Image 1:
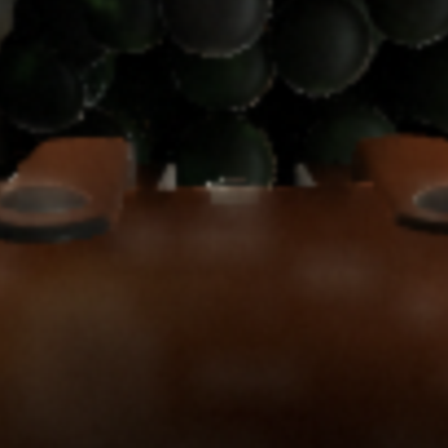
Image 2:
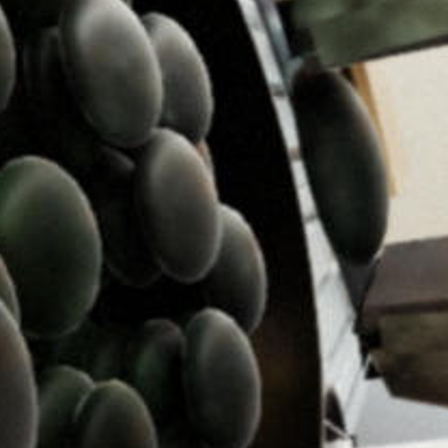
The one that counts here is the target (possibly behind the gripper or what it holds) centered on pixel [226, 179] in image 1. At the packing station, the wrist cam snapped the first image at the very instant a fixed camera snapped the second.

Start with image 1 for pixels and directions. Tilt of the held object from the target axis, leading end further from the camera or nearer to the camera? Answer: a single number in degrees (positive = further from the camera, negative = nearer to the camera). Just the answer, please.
0
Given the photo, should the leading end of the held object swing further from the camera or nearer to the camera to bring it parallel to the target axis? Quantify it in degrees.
0 deg
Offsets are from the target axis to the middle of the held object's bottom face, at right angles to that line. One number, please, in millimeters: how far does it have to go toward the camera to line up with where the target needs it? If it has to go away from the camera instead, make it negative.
+1.7 mm
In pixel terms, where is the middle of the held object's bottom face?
(233,234)
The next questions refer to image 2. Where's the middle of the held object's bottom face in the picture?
(319,168)
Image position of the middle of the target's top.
(80,230)
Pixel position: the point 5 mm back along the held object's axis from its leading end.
(366,157)
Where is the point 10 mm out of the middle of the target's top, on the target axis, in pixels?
(161,211)
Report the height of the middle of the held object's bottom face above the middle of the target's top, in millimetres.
27.2 mm
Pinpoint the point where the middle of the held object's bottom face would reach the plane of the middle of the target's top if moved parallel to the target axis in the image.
(84,223)
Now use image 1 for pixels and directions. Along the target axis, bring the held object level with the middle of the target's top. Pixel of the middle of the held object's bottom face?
(228,187)
